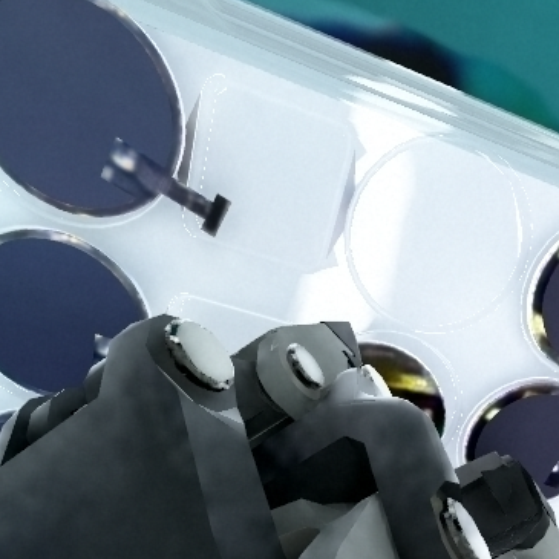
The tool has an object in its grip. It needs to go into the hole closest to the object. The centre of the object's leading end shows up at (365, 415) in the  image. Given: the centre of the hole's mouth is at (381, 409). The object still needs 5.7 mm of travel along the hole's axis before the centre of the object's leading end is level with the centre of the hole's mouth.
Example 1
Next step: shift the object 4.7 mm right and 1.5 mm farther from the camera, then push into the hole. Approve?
No. Swing the object's rear end 5 deg right, pivoting on its leading end. Then make that move, and push it straight in.

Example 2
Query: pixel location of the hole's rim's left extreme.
(299, 420)

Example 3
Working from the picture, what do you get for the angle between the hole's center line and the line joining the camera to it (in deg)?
26

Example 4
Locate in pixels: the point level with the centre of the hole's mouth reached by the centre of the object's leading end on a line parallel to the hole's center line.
(365, 407)

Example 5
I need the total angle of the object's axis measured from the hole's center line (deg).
5
